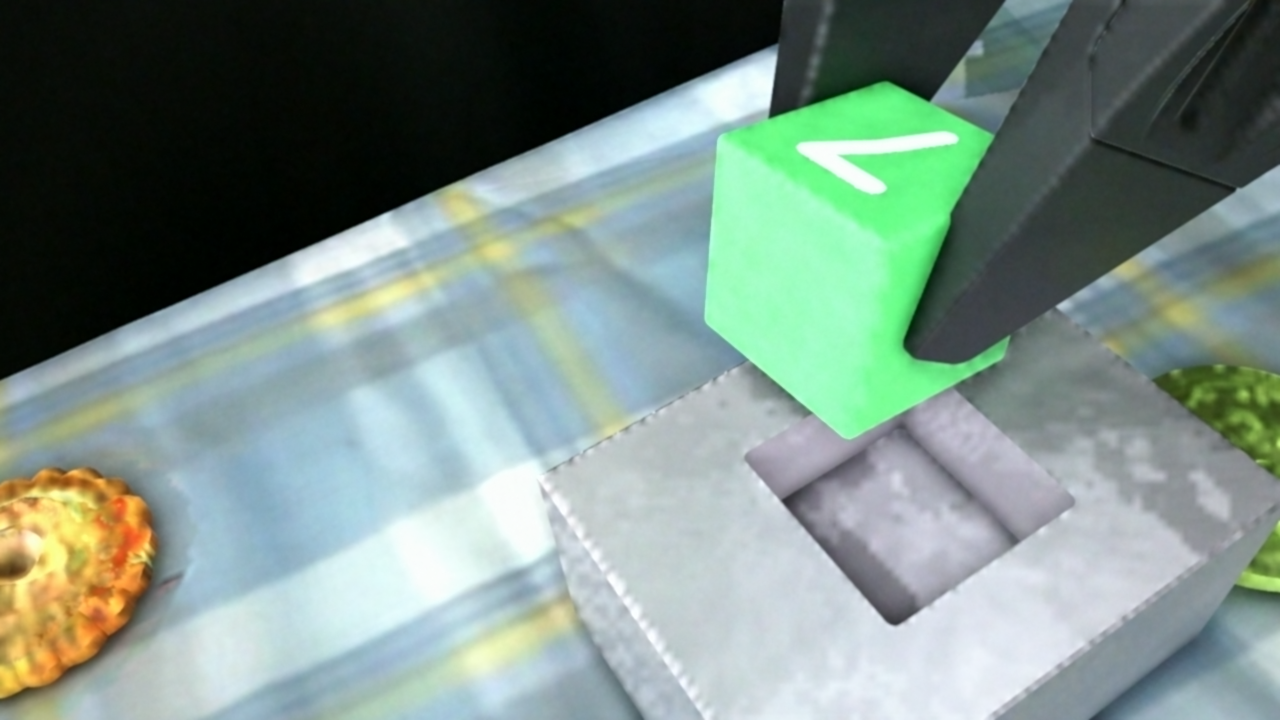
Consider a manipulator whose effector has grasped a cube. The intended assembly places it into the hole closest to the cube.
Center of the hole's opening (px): [904, 478]
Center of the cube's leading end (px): [850, 341]
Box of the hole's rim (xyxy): [740, 353, 1079, 629]
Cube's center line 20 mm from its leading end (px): [873, 219]
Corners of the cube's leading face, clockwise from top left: [701, 323], [853, 258], [1005, 360], [847, 445]
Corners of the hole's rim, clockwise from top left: [740, 455], [914, 353], [1079, 502], [892, 629]
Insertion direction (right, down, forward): [0.08, 0.64, 0.76]
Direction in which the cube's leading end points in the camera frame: [-0.02, 0.77, 0.64]
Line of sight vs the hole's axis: 35 degrees
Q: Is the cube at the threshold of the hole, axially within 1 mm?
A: No
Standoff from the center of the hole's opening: 8.2 mm
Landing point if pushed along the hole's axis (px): [847, 378]
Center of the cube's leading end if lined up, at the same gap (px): [911, 442]
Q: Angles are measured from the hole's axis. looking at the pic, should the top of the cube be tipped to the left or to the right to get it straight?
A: left
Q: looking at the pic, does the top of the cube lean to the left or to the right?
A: right
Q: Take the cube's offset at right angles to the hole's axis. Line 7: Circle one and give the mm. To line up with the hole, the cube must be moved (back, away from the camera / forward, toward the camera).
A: Forward, toward the camera, 15.9 mm
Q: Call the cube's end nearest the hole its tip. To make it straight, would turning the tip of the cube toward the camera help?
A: No
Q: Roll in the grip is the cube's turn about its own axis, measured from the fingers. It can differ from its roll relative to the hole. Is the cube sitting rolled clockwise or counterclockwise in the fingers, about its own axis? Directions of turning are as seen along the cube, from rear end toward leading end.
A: Counterclockwise
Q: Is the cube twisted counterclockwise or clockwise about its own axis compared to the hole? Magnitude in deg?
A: Counterclockwise, 3 degrees
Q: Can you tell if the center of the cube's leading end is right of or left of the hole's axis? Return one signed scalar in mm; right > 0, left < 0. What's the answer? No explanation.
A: -9.8
